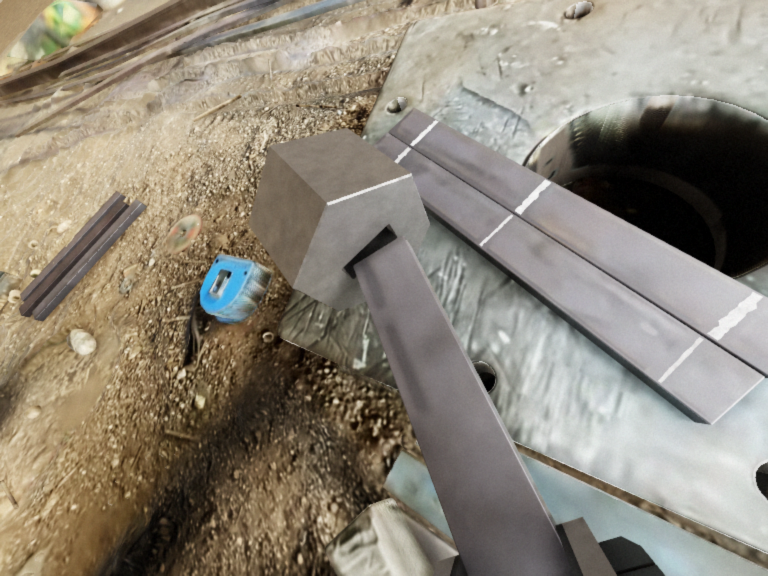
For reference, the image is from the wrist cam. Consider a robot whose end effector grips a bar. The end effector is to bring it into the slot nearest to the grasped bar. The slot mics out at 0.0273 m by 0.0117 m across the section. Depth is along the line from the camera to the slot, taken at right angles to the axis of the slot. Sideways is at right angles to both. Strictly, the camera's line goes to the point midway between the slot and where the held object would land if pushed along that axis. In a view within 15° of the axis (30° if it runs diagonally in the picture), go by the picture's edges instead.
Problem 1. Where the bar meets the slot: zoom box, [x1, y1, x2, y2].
[280, 170, 590, 480]
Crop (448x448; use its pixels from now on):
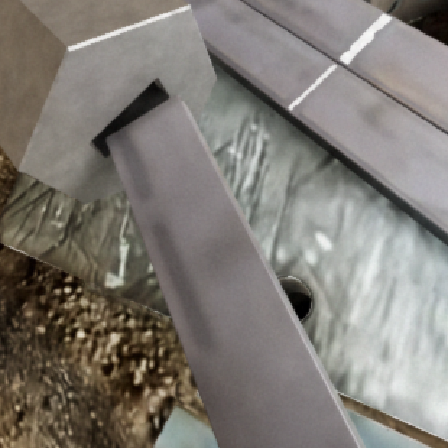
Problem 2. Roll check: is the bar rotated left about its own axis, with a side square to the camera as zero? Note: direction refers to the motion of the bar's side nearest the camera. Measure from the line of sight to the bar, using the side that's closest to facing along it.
Yes
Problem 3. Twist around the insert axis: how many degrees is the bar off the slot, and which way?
3°, counterclockwise
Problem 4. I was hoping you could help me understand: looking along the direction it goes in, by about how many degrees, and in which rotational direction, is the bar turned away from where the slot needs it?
3° counterclockwise
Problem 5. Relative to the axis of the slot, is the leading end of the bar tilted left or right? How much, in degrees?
Right, 17°
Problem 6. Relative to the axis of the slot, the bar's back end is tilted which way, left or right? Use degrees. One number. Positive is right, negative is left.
-17
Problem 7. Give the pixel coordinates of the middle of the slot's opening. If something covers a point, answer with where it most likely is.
(130, 119)
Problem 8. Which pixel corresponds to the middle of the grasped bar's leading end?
(146, 122)
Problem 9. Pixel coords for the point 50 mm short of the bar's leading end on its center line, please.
(218, 284)
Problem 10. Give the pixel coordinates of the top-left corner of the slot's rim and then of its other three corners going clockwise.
(88, 144), (157, 77), (170, 97), (106, 158)
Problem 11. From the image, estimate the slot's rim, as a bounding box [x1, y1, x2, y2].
[88, 77, 170, 158]
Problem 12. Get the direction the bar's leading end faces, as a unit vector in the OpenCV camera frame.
[-0.34, -0.81, 0.49]
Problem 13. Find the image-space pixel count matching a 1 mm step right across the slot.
3.4
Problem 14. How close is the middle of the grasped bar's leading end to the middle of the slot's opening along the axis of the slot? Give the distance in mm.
4.2 mm
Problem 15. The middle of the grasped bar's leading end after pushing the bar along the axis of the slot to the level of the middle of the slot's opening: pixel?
(138, 114)
